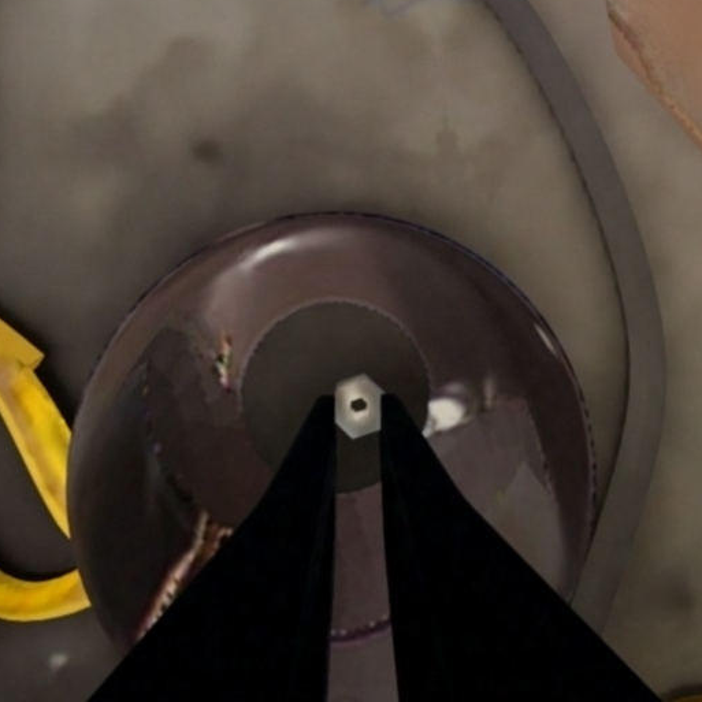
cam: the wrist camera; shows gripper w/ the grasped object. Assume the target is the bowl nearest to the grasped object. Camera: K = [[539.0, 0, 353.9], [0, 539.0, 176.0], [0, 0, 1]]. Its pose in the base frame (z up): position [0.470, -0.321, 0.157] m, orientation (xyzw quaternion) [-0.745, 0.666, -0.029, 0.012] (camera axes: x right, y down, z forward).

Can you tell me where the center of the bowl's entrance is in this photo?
(334, 477)
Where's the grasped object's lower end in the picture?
(358, 401)
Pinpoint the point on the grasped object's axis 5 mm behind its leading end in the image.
(358, 409)
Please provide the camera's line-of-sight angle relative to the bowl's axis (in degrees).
26
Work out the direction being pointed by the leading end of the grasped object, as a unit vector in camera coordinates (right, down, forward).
[-0.02, 0.12, 0.99]
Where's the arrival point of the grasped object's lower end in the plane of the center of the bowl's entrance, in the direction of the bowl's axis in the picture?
(357, 397)
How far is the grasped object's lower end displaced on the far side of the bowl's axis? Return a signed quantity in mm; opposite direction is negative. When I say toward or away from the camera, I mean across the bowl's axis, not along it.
-15
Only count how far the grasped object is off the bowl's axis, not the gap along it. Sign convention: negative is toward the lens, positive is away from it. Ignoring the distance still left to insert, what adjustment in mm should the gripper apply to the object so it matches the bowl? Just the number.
15
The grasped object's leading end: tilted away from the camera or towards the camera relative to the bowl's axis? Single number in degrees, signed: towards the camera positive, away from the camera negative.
-4
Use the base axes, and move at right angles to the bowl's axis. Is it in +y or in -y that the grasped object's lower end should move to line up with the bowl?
+y
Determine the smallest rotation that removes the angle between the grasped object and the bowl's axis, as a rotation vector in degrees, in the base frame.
[1, -4, 0]
